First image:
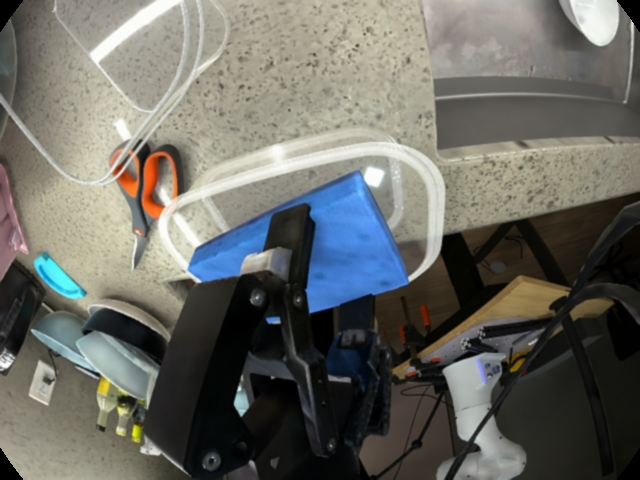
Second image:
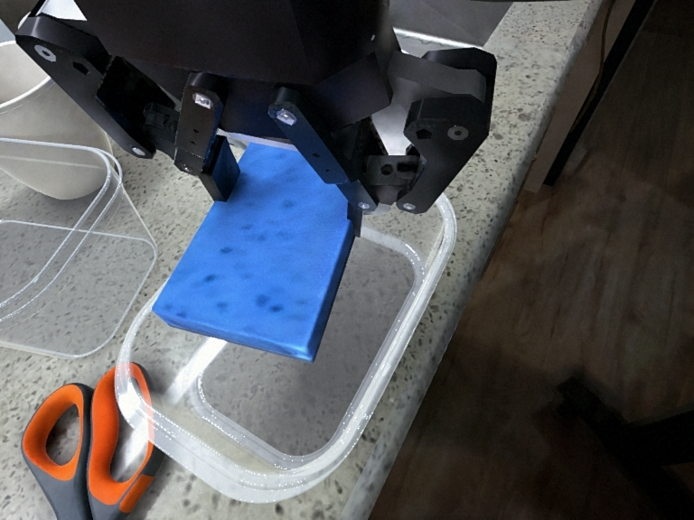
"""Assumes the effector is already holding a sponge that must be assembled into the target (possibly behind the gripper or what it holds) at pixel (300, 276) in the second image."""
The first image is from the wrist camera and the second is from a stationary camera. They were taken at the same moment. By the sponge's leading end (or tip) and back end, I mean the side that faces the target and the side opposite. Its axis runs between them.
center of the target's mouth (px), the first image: (297, 253)
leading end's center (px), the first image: (298, 253)
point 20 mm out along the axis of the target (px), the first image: (296, 277)
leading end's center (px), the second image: (281, 247)
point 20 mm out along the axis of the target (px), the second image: (293, 255)
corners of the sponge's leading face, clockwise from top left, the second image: (259, 164), (373, 182), (314, 365), (169, 327)
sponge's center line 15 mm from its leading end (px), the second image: (275, 230)
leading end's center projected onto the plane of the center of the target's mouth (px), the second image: (286, 259)
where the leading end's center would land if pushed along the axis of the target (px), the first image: (299, 239)
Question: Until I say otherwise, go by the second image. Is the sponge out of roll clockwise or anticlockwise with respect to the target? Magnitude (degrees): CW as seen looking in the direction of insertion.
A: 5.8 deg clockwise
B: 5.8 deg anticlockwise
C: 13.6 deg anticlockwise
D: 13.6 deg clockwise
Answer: C
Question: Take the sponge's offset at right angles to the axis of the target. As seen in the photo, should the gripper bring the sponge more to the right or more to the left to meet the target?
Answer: It should bring it more to the right.
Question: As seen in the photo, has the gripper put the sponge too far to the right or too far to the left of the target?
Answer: It has put it too far to the left.
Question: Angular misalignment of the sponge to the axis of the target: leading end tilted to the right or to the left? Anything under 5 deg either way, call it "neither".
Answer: neither
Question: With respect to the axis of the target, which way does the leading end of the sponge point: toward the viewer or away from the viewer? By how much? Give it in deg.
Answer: 0.6 deg away
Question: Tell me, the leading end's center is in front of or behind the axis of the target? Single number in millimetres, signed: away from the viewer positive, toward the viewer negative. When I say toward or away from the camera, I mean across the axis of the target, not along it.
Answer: +12.9
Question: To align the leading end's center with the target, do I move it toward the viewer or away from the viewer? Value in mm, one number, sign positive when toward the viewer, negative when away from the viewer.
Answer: +12.9
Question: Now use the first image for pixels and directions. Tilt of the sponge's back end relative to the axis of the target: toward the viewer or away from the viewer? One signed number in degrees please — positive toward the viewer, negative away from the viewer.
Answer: -0.5
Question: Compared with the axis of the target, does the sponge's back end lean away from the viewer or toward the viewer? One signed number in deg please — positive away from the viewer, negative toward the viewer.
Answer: +0.5
